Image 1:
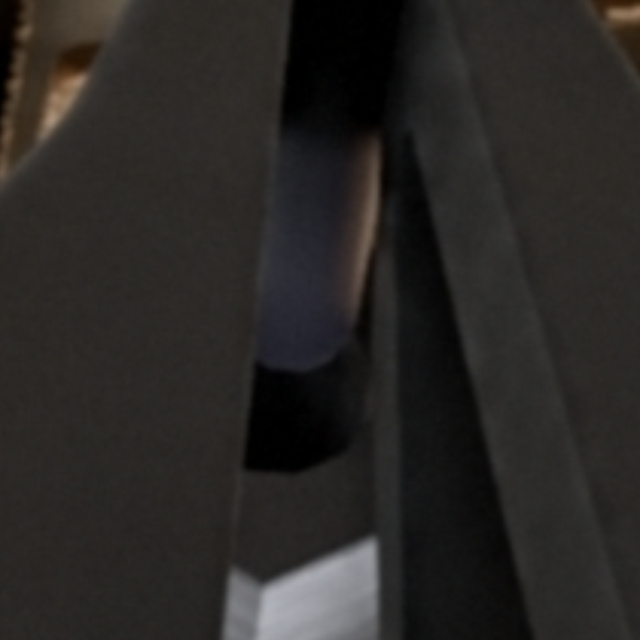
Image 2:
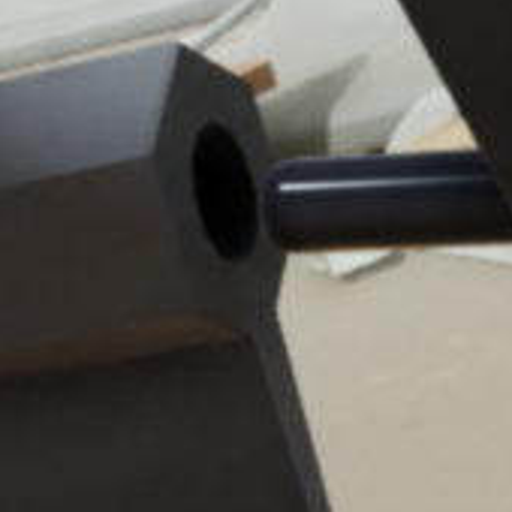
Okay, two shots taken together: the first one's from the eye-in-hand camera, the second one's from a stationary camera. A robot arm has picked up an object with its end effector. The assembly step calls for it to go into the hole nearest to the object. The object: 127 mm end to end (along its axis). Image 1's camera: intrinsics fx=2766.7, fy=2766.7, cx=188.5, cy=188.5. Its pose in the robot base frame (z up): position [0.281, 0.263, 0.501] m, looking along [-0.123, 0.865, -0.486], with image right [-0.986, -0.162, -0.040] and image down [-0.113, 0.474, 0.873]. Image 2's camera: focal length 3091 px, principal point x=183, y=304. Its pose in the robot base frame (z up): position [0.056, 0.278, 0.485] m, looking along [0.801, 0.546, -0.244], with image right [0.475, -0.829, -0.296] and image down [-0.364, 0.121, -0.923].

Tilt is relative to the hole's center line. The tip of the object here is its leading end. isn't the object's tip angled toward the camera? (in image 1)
yes
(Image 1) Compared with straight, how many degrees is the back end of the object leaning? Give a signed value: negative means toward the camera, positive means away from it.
+8°
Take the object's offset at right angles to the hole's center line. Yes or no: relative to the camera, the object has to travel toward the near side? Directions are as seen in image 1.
Yes
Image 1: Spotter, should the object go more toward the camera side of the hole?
Yes
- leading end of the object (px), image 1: x=288, y=328
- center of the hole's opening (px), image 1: x=276, y=383
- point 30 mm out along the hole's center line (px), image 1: x=309, y=121
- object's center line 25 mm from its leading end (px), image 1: x=328, y=47
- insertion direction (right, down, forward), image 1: [-0.03, 0.49, 0.87]
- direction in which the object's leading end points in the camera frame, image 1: [-0.05, 0.60, 0.80]
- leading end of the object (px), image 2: x=272, y=207
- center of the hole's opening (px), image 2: x=225, y=193
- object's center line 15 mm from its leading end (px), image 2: x=454, y=198
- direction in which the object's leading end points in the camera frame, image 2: [-0.91, 0.03, 0.41]
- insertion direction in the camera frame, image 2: [-0.89, 0.17, 0.43]
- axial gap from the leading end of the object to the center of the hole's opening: 3.7 mm
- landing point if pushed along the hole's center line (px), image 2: x=230, y=216
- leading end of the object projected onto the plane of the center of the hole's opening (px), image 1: x=284, y=356
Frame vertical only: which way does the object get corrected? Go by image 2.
Toward the top
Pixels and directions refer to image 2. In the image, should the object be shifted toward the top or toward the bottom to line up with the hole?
Toward the top
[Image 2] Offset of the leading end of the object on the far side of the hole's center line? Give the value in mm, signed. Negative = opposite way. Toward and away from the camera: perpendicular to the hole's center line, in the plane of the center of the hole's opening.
0.0
